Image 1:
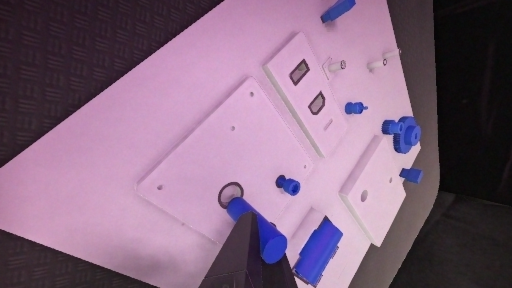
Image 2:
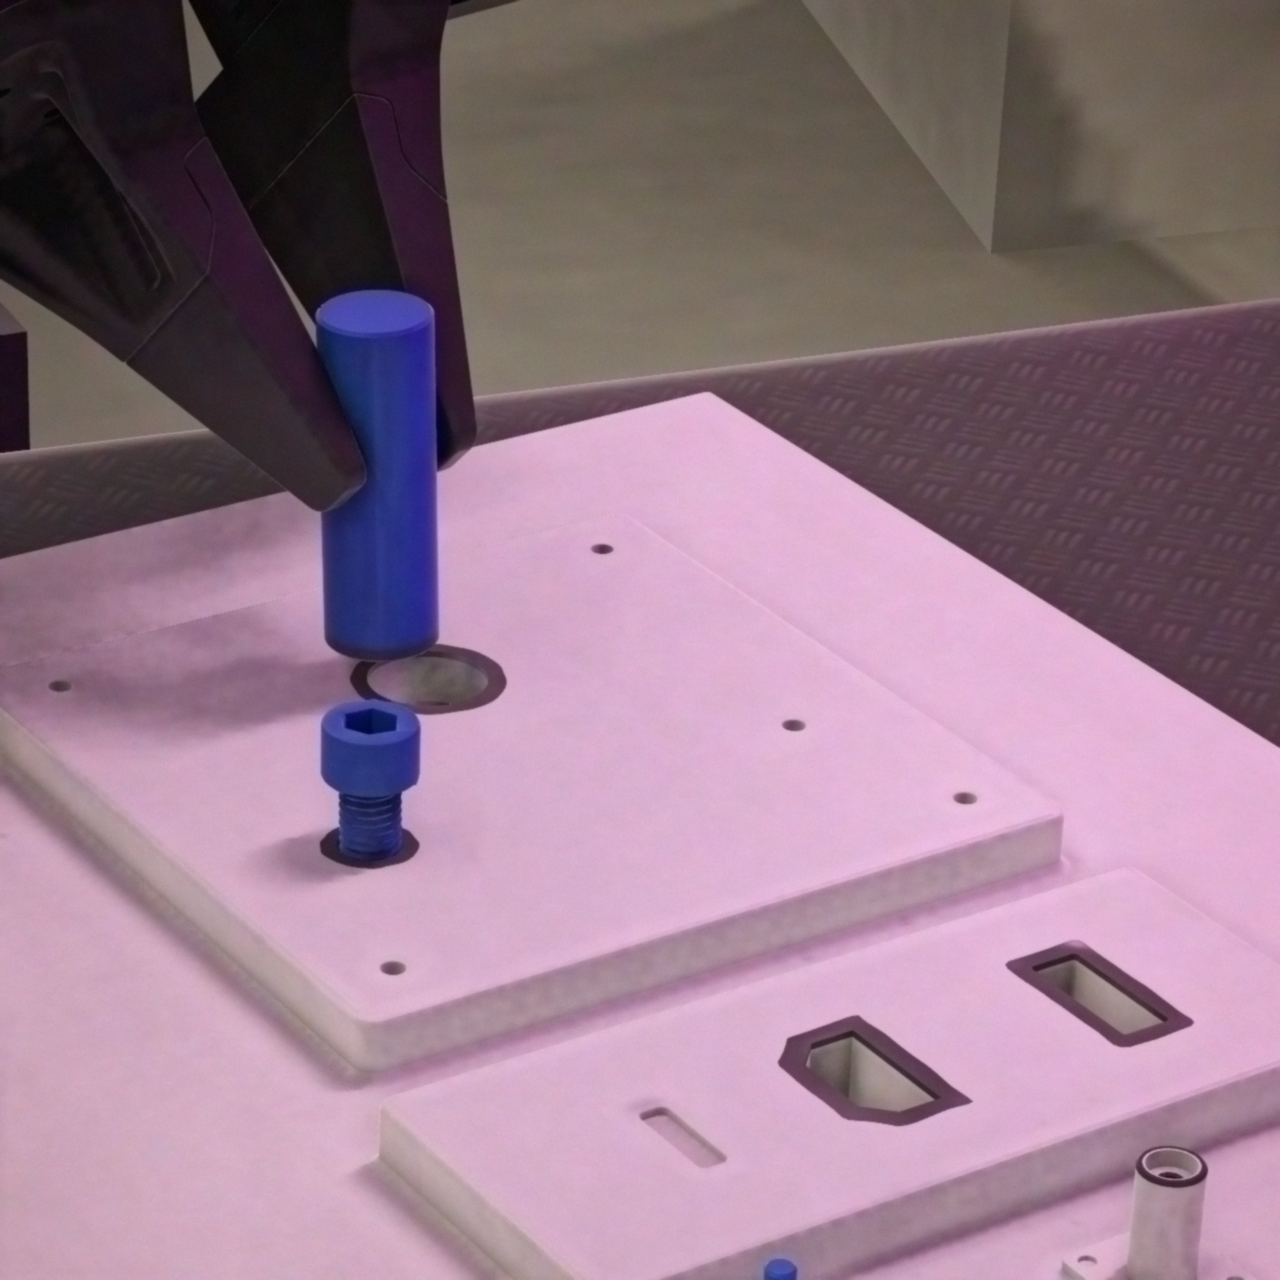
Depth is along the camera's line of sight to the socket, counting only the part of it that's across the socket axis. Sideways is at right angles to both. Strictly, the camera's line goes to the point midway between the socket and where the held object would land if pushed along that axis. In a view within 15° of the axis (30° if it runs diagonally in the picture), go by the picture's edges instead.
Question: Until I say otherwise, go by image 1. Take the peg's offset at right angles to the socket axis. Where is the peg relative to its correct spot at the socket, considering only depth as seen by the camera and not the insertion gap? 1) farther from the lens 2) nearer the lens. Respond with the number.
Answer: 1
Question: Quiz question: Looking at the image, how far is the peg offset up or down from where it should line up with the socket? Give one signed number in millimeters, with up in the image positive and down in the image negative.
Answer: -3.1 mm
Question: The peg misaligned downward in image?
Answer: Yes
